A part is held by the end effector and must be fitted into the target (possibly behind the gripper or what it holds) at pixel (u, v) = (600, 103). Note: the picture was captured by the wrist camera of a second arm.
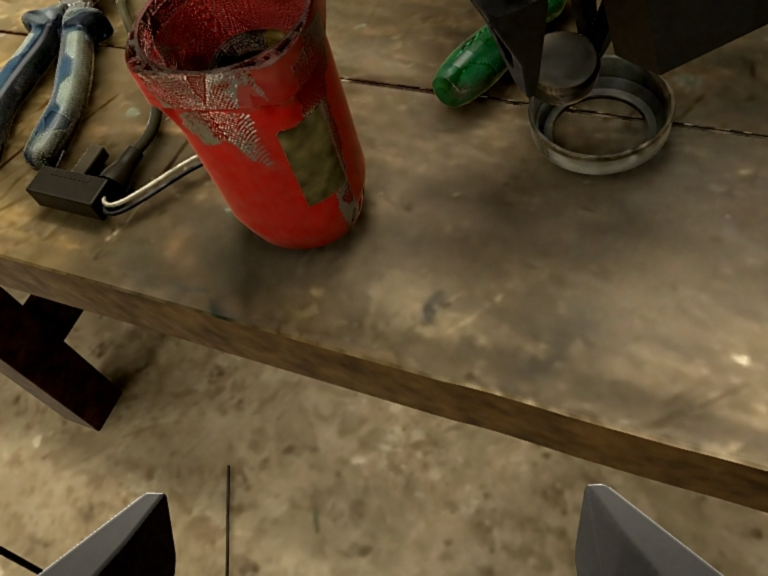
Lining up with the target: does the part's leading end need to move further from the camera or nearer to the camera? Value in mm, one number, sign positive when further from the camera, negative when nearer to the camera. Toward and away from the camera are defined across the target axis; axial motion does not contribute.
-5.4

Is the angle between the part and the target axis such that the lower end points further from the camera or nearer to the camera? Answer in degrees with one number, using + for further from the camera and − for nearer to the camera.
13

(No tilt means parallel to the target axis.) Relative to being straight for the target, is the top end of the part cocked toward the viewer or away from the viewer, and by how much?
Toward the viewer, 13°
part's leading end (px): (560, 74)
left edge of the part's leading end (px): (523, 75)
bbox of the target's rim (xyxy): [532, 56, 671, 154]
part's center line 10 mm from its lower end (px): (562, 61)
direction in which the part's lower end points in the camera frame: [0.15, 0.33, 0.93]

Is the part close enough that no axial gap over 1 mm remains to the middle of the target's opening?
no
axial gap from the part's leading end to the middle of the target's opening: 12.8 mm
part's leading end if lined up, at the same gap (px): (601, 81)
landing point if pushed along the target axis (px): (561, 96)
